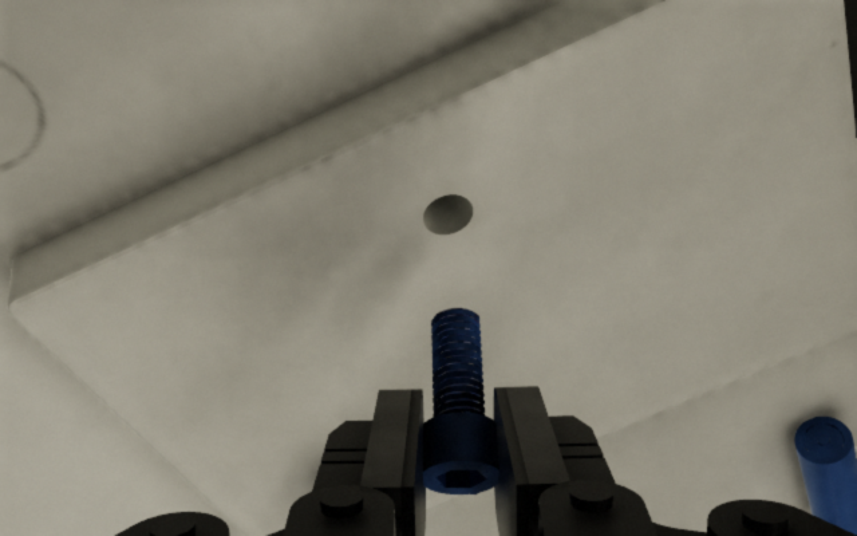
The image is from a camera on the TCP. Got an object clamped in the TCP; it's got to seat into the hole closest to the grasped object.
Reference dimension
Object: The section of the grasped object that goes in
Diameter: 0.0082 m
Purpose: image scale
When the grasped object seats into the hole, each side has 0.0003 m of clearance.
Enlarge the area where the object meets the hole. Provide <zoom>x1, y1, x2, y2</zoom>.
<zoom>200, 80, 620, 500</zoom>
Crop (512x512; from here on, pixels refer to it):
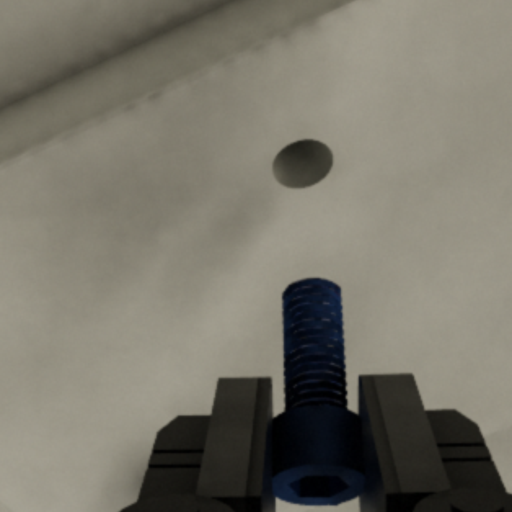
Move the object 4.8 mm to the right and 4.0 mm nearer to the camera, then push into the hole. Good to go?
No. Swing the object's back end 14.2 degrees to the right and 8.7 degrees nearer to the camera, pivoting on its leading end. Then make that move, and push it straight in.
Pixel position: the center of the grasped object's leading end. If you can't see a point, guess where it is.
x=311, y=291
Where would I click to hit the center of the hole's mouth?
x=302, y=164
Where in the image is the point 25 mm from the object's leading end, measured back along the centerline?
x=317, y=460
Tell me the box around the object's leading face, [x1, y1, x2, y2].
[282, 275, 341, 307]
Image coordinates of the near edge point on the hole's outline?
x=295, y=142
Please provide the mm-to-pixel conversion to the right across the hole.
6.8
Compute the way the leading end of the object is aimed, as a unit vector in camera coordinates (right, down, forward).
[-0.01, -0.81, 0.58]
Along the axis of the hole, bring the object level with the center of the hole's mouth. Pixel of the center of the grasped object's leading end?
x=279, y=194
